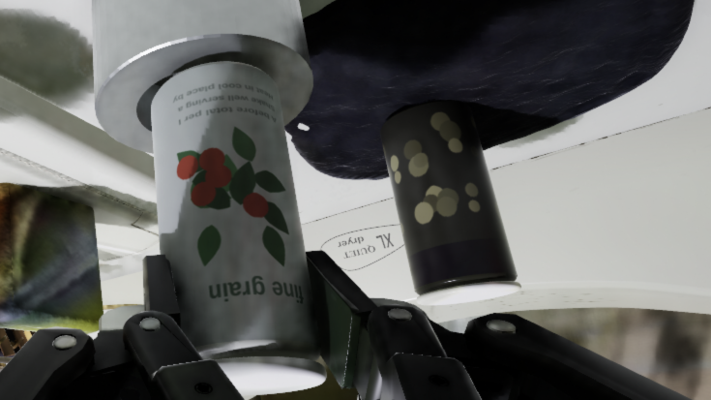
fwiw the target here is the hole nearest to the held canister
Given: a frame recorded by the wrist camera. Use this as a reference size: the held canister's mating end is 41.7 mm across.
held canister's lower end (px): (213, 100)
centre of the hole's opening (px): (201, 106)
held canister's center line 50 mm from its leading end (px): (226, 241)
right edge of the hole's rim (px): (269, 96)
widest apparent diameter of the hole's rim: 134 px
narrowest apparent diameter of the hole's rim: 71 px
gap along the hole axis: 3.6 mm
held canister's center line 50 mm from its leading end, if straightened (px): (229, 244)
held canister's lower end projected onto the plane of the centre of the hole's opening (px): (212, 90)

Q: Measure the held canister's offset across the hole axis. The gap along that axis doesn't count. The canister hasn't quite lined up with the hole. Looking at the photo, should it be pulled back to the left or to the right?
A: It should be pulled back to the left.

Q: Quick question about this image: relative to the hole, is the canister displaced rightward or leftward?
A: It's displaced rightward.

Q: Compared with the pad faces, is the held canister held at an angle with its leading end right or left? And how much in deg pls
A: right, 1°

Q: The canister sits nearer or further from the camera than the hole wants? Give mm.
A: Nearer, 8.9 mm.

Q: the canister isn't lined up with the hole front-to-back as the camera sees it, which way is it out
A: forward, toward the camera

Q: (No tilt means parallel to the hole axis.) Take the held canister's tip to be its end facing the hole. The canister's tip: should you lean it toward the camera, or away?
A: toward
